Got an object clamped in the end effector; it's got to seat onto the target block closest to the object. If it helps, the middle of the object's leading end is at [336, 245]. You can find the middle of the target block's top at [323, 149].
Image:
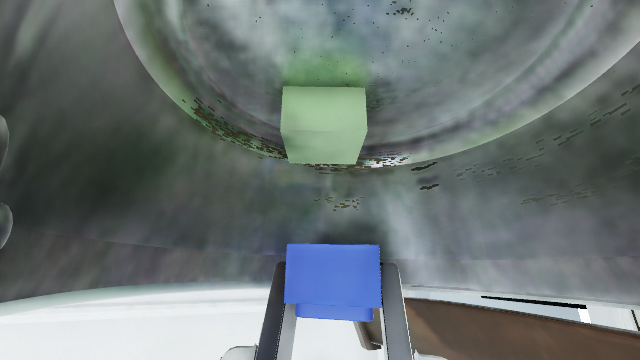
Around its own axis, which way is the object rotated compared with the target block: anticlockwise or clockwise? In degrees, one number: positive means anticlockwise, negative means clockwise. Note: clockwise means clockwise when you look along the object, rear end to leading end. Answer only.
11

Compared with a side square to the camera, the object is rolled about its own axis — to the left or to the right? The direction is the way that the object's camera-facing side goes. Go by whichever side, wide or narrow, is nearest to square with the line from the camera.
left

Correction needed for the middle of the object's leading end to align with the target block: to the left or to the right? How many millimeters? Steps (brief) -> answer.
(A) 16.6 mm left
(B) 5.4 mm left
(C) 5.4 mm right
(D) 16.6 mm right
Leading end at [336, 245], target block at [323, 149]
Gap along the axis ≈ 38.1 mm
Pushed straight on, it lands at [335, 157]
Its miss has a component of 12.5 px to the right
Scale that way ≈ 2.32 px/mm
Offset = 12.5 / 2.32 = 5.4 mm
Answer: B

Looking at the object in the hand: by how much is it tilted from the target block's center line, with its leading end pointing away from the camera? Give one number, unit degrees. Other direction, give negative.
-3

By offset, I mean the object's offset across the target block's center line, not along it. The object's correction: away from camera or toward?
Toward the camera.

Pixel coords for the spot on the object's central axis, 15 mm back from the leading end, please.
[336, 286]

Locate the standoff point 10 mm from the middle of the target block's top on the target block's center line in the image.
[322, 172]

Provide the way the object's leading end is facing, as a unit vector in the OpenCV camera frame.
[0.02, -0.96, 0.28]

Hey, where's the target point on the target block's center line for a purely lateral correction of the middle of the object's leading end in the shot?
[322, 243]
